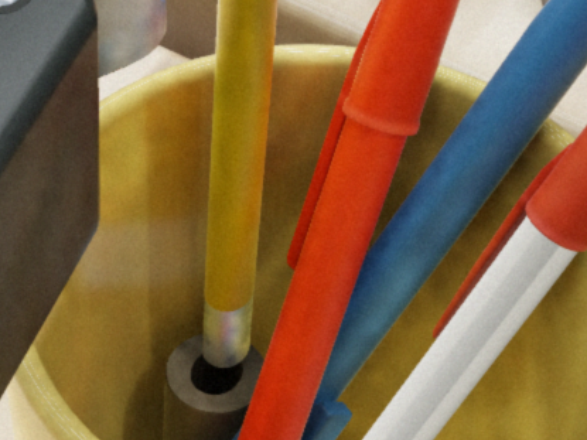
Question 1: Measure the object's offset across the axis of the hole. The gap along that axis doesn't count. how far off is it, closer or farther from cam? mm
farther, 3.6 mm
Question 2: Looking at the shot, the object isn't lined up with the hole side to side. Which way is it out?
Right
